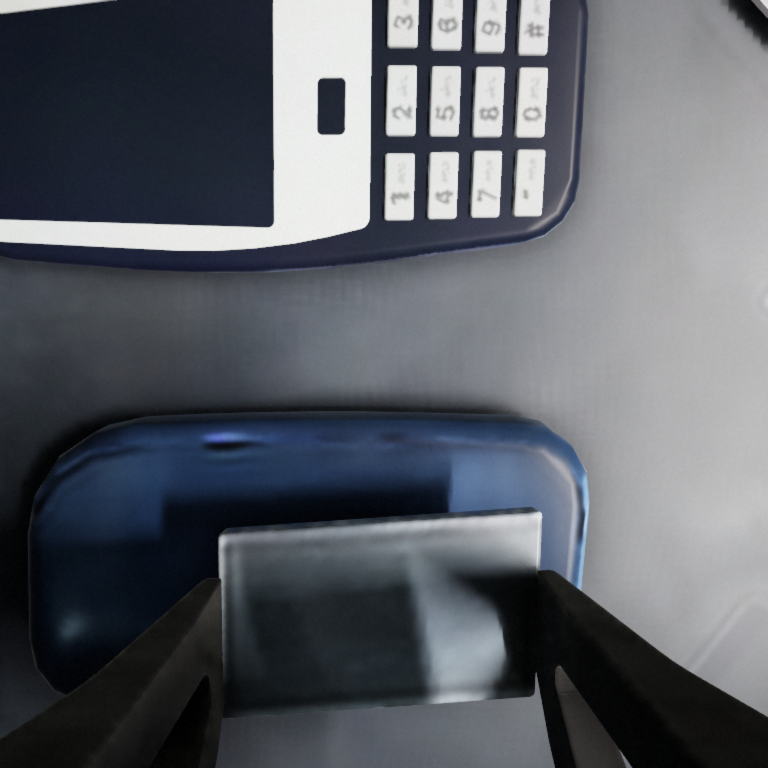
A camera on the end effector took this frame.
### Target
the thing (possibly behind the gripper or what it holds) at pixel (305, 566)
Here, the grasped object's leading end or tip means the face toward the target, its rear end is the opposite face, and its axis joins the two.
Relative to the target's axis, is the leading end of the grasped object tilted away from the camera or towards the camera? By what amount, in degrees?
10° away

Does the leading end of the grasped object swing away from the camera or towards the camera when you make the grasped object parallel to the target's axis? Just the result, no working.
Towards

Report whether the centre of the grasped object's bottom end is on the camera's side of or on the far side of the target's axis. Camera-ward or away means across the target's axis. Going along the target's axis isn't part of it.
Camera's side

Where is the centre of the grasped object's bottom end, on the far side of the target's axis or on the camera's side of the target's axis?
Camera's side
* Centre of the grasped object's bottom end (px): (382, 604)
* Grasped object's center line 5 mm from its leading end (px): (382, 614)
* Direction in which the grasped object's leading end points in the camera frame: [-0.03, 0.02, 1.00]
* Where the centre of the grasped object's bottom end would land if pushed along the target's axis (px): (381, 556)
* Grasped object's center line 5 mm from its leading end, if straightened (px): (382, 619)
